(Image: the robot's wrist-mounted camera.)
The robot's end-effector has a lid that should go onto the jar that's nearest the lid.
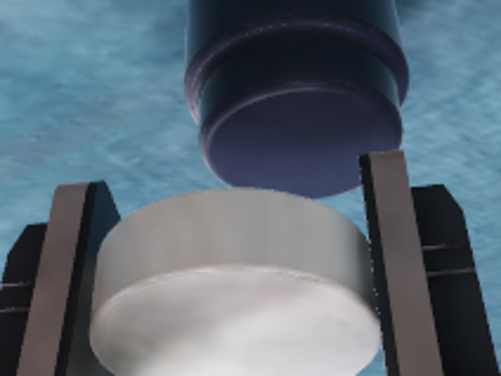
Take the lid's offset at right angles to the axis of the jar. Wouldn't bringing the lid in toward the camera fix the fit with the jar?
No
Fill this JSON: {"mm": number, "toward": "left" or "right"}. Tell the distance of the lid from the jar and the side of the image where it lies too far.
{"mm": 11, "toward": "left"}
